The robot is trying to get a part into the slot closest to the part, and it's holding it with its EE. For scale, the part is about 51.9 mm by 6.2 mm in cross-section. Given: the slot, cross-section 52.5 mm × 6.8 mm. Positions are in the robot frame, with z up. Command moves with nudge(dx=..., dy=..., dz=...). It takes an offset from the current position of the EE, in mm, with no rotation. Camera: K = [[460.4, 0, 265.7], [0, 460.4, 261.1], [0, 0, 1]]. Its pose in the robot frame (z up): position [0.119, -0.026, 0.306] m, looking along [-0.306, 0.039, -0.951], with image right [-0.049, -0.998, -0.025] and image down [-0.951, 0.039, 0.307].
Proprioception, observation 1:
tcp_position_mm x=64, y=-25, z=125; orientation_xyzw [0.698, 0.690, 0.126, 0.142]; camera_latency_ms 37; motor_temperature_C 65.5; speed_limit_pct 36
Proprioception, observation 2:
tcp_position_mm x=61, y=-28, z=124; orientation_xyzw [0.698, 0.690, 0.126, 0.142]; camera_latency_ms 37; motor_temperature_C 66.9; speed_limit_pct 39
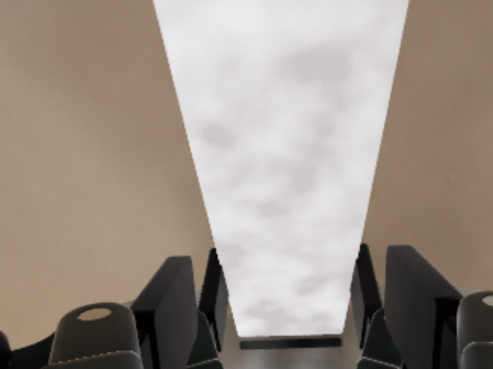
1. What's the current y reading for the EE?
-28 mm

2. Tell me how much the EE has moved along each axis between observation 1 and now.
x=-3, y=-3, z=-1

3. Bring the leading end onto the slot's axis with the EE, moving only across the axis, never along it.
nudge(dx=0, dy=0, dz=0)
